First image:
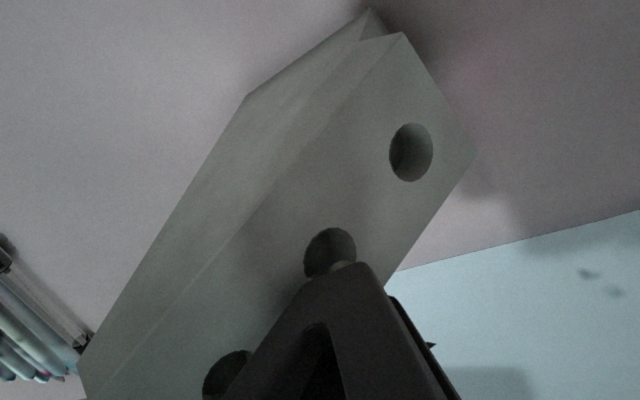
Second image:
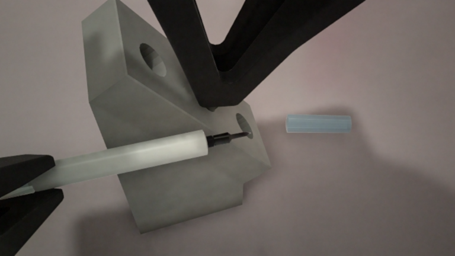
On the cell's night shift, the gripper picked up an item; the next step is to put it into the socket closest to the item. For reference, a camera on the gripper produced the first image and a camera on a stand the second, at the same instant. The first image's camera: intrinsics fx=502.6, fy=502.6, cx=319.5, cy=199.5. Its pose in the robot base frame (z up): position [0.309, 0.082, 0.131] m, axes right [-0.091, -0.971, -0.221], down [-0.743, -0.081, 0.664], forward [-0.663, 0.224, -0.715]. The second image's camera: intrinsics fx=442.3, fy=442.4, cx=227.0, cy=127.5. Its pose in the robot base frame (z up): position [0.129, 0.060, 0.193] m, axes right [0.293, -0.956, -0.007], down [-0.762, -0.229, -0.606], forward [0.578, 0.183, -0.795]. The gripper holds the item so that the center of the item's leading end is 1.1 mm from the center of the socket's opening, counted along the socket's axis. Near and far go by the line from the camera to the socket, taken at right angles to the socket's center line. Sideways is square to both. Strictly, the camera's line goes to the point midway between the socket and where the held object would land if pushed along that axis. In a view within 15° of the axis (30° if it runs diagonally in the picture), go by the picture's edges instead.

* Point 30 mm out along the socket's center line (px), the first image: [441, 303]
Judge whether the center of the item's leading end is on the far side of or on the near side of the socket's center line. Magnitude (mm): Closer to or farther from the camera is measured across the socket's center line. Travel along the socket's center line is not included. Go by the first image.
Far side, 3.3 mm
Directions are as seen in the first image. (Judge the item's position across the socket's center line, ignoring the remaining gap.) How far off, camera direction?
3.3 mm too far from the camera.
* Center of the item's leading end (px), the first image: [340, 278]
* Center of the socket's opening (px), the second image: [205, 97]
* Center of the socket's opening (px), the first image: [330, 258]
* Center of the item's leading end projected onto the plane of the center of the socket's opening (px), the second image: [204, 103]
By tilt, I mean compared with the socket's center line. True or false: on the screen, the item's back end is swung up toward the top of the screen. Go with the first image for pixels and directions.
False
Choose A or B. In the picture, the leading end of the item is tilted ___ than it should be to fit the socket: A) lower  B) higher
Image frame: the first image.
B
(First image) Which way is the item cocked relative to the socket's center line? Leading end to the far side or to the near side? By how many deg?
Far side, 3°
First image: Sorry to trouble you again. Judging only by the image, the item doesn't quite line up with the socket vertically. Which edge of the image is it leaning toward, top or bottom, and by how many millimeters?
Bottom, 2.8 mm
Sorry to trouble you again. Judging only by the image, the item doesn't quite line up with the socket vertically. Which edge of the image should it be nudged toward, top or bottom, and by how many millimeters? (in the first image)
Top, 2.8 mm
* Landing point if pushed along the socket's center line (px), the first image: [337, 276]
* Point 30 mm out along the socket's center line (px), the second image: [271, 54]
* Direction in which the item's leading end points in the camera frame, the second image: [-0.69, 0.54, 0.47]
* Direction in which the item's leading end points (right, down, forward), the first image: [-0.42, -0.26, 0.87]
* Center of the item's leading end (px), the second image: [207, 102]
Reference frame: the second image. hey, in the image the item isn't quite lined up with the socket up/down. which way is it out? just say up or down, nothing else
down
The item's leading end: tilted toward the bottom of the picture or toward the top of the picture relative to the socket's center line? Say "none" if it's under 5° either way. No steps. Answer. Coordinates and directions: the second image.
Down
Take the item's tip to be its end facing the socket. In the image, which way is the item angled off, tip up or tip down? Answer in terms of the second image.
Tip down
